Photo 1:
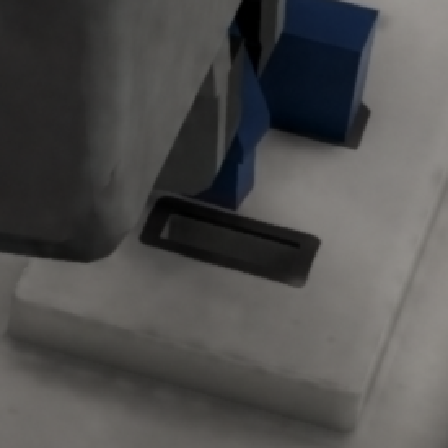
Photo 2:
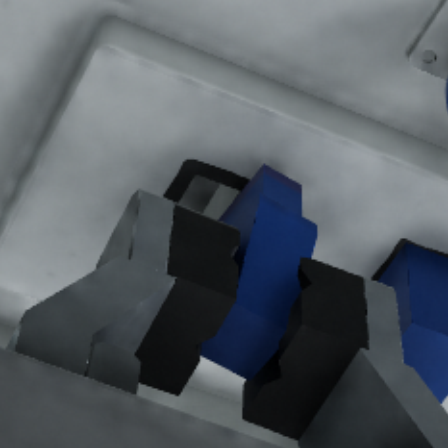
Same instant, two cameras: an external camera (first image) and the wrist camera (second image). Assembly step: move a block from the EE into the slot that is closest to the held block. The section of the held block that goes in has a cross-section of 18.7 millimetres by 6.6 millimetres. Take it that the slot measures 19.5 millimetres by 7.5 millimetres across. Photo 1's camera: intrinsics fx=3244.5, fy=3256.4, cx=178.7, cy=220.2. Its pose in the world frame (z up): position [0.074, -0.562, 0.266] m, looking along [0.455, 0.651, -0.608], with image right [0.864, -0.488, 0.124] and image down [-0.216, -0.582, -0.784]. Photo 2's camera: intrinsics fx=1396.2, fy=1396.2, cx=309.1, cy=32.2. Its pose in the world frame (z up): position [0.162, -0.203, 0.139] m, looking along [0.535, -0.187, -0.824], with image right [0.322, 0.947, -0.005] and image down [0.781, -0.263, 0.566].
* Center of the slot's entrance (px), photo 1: (229, 240)
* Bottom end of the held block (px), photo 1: (185, 181)
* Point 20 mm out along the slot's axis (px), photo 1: (249, 127)
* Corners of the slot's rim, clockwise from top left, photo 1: (172, 207), (301, 243), (288, 273), (157, 237)
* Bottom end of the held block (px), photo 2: (246, 218)
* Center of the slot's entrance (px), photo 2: (191, 226)
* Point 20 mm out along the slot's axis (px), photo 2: (180, 325)
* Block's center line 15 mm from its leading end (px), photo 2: (243, 284)
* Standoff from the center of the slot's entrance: 4.1 mm
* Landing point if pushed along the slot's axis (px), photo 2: (248, 199)
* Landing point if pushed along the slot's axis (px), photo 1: (181, 203)
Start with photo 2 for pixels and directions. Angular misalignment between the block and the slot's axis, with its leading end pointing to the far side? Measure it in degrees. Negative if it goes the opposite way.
+6
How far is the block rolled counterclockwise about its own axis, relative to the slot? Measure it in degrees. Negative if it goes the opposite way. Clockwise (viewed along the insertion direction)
-8
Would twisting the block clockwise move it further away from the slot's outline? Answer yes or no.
Yes
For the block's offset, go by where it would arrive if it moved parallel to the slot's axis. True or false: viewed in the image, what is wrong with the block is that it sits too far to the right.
True
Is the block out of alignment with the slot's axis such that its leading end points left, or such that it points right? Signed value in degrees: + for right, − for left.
0
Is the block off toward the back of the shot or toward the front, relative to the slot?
Toward the front
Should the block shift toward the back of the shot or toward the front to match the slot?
Toward the back
